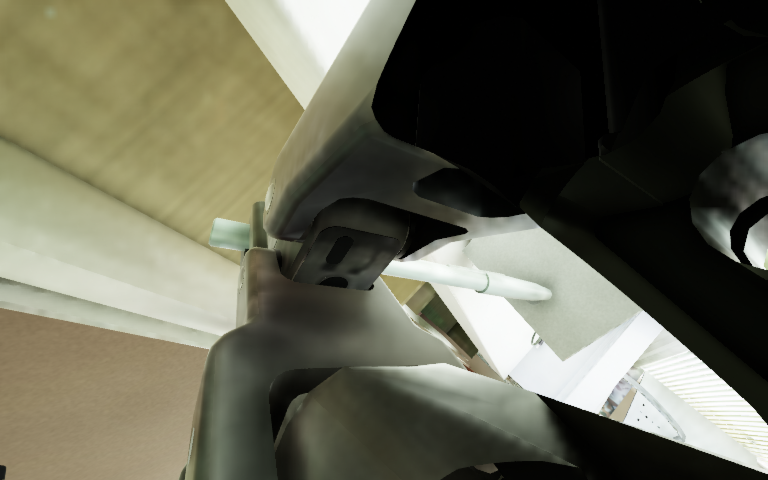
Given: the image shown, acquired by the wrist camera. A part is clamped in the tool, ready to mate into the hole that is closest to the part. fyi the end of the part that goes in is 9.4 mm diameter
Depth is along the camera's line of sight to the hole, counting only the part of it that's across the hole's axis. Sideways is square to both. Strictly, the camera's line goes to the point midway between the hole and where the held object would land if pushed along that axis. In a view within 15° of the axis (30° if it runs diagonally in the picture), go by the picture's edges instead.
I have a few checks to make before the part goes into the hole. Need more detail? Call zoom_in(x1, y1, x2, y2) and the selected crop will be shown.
zoom_in(490, 240, 590, 340)
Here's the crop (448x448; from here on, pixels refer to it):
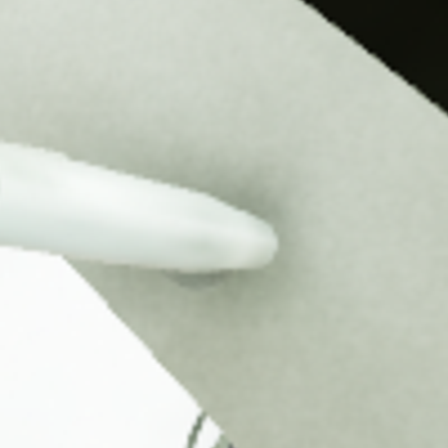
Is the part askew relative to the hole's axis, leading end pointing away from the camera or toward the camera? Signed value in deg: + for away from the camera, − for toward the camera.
-7.3
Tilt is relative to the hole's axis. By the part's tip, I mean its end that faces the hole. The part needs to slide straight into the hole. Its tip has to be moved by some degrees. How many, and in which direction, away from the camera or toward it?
7.3 degrees, away from the camera.
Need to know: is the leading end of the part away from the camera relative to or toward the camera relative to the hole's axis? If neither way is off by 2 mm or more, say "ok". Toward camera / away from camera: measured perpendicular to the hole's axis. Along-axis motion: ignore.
Toward
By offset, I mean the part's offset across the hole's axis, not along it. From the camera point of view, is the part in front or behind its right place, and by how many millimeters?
In front, 7.1 mm
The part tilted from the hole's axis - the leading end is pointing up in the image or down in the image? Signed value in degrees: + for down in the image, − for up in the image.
19.6
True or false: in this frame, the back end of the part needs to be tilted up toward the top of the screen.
False
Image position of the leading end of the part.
[252, 243]
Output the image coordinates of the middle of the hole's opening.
[192, 248]
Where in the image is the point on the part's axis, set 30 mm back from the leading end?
[88, 212]
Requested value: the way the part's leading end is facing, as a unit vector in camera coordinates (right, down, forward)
[0.86, 0.20, 0.47]
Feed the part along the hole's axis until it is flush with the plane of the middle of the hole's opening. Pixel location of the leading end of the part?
[257, 240]
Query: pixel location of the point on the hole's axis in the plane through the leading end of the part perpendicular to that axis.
[187, 250]
